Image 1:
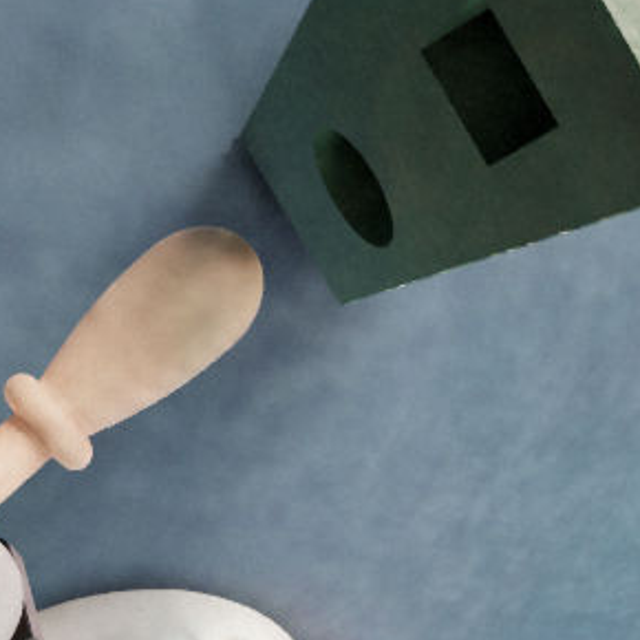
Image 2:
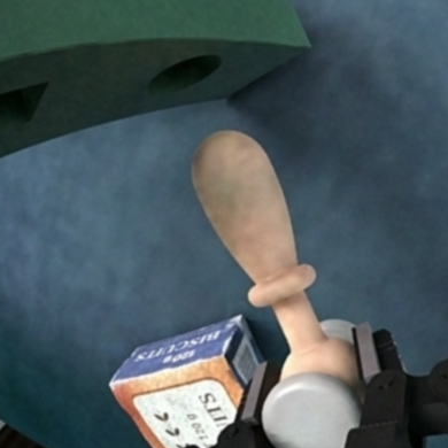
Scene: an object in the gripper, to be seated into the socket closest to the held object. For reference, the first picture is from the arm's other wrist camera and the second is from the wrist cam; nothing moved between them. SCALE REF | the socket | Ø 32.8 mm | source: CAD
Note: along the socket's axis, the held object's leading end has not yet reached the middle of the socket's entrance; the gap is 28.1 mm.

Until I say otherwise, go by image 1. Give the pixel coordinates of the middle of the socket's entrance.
[352, 189]
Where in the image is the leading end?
[247, 248]
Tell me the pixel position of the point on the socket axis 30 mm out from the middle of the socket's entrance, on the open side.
[246, 253]
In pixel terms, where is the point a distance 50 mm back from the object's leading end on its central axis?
[98, 377]
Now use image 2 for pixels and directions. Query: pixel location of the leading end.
[215, 135]
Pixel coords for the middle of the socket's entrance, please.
[183, 75]
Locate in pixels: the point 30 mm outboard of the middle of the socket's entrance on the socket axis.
[210, 140]
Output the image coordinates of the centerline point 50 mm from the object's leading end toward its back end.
[264, 247]
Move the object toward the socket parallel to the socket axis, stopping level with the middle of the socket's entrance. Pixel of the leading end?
[190, 76]
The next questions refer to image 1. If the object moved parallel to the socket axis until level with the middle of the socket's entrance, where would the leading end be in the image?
[344, 189]
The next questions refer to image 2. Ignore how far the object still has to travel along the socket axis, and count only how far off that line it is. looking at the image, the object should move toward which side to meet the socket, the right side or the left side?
the left side
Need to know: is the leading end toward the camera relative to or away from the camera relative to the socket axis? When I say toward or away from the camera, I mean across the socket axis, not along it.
away
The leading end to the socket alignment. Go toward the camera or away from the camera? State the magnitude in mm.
toward, 4 mm
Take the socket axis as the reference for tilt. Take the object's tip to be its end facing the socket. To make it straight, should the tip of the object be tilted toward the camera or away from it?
The tip should be tilted 14° toward the camera.
